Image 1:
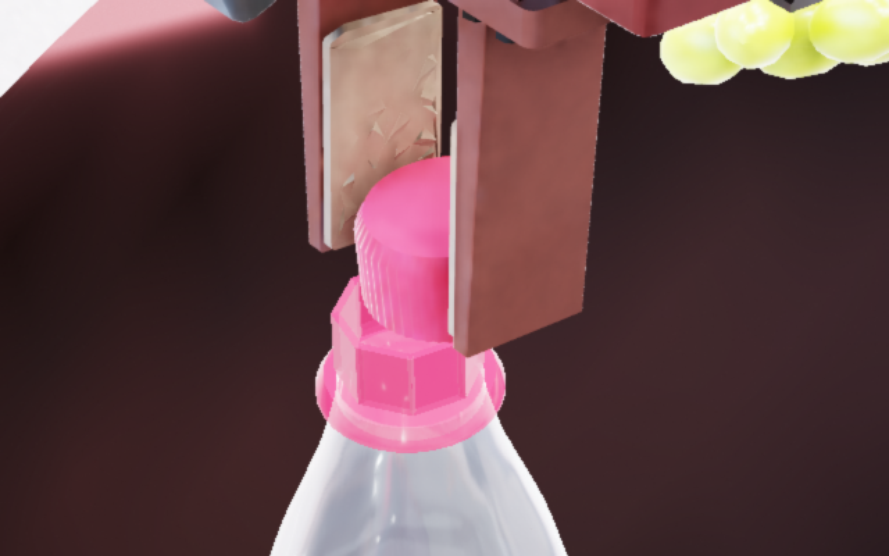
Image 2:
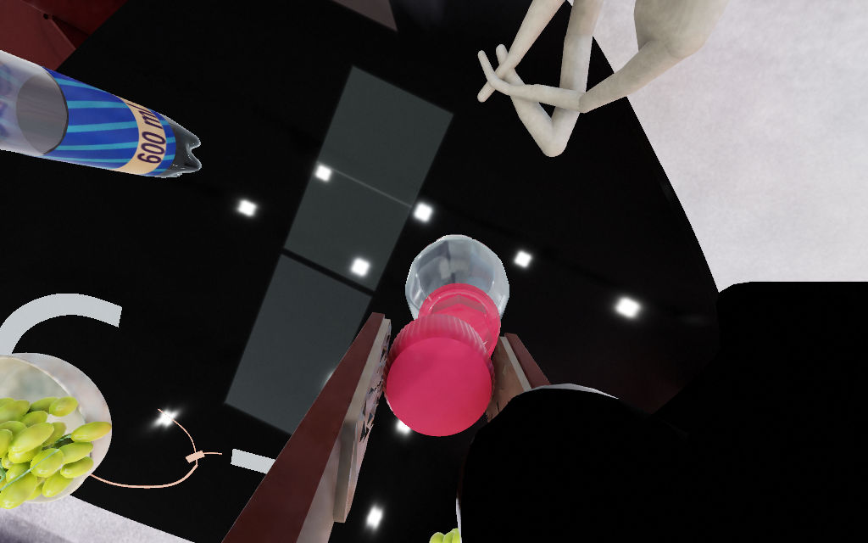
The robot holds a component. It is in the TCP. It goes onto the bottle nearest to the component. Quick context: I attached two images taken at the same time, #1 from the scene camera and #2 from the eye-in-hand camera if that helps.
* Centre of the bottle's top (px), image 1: (407, 309)
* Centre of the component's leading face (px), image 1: (454, 284)
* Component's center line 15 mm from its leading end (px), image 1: (446, 210)
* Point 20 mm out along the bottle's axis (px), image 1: (403, 215)
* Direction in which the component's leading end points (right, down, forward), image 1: [0.09, 0.79, 0.61]
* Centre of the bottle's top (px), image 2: (459, 340)
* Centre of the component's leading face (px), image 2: (437, 360)
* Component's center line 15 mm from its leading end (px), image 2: (438, 386)
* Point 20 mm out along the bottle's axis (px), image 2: (460, 369)
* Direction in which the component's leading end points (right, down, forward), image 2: [0.00, -0.13, 0.99]
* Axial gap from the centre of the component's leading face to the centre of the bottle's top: 6.4 mm
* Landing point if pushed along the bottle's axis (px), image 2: (438, 352)
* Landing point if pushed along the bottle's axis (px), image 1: (455, 313)
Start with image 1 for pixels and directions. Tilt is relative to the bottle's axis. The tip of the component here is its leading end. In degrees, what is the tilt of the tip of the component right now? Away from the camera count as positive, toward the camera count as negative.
-2°
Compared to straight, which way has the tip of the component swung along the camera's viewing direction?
Toward the camera
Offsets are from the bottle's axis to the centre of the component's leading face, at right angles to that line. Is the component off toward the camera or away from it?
toward
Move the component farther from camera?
Yes
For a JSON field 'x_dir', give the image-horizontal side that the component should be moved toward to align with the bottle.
left
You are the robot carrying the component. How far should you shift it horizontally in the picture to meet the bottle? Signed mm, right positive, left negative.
-7.9 mm
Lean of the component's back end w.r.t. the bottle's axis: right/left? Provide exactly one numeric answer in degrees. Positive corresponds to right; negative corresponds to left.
-3
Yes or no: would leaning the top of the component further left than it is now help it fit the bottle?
no
